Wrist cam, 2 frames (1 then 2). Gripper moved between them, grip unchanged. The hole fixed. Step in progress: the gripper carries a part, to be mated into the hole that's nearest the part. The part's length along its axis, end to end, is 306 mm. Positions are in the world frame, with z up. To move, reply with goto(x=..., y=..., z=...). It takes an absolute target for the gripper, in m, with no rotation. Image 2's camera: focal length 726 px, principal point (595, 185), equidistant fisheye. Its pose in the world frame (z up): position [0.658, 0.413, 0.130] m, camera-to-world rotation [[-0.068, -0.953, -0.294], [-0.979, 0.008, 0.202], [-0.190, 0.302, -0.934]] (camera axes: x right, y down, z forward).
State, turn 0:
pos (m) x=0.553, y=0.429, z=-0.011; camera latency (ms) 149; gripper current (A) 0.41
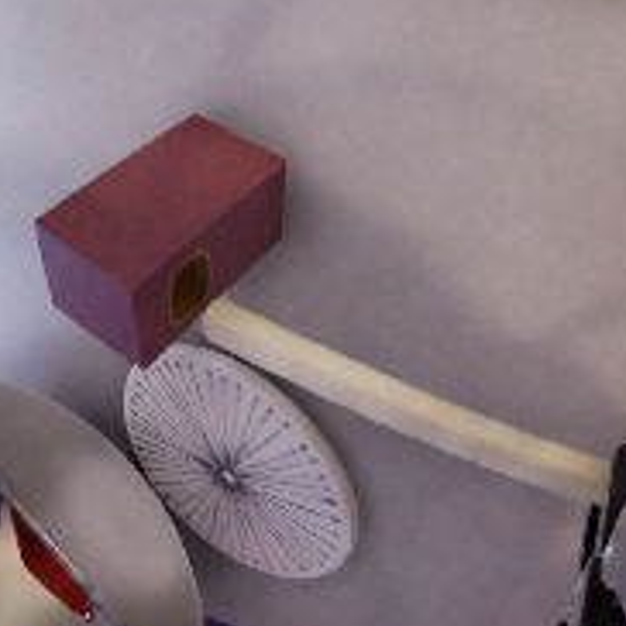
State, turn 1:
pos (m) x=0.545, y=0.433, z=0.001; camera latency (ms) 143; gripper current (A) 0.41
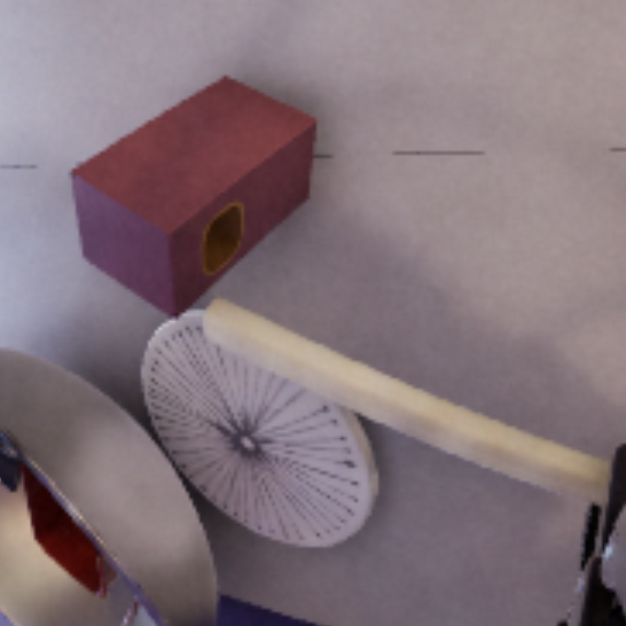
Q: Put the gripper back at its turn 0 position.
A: goto(x=0.553, y=0.429, z=-0.011)
